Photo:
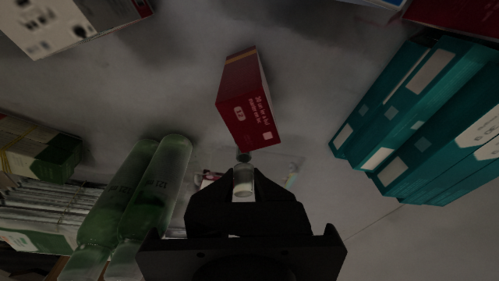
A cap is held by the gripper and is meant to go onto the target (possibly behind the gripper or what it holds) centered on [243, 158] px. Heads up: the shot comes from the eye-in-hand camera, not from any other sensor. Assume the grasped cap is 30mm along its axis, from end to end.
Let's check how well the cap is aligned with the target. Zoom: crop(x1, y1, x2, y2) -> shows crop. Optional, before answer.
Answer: crop(190, 120, 290, 220)
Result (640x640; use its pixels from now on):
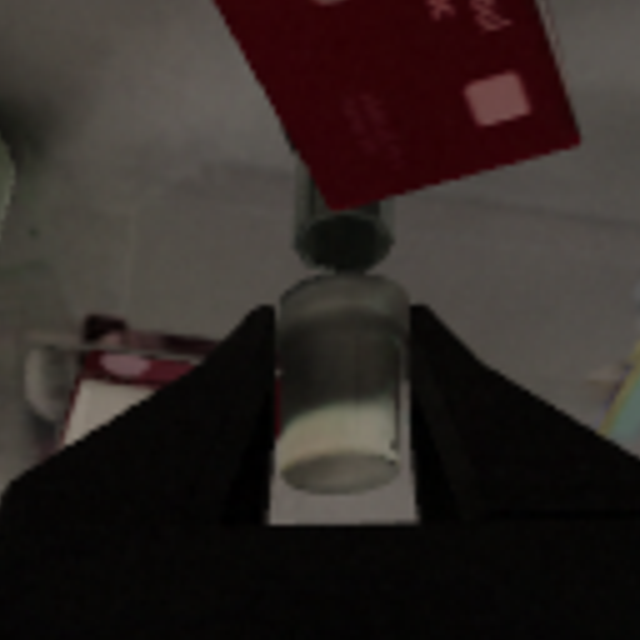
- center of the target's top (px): [343, 243]
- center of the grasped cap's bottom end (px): [343, 301]
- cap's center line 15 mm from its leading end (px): [342, 385]
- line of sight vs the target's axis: 47°
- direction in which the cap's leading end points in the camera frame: [-0.01, -0.79, 0.61]
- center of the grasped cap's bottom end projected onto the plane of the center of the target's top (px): [343, 254]
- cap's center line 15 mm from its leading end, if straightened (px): [343, 375]

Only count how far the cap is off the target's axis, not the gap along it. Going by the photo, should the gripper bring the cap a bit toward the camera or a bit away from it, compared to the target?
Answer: A bit toward the camera, 3 mm.

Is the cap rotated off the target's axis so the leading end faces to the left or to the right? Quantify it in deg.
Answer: 1° right

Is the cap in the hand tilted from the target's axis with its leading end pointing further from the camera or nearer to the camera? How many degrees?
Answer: 11° nearer

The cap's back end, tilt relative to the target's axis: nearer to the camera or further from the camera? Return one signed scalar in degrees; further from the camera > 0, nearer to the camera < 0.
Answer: +11

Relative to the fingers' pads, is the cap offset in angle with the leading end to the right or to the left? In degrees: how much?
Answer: 1° right
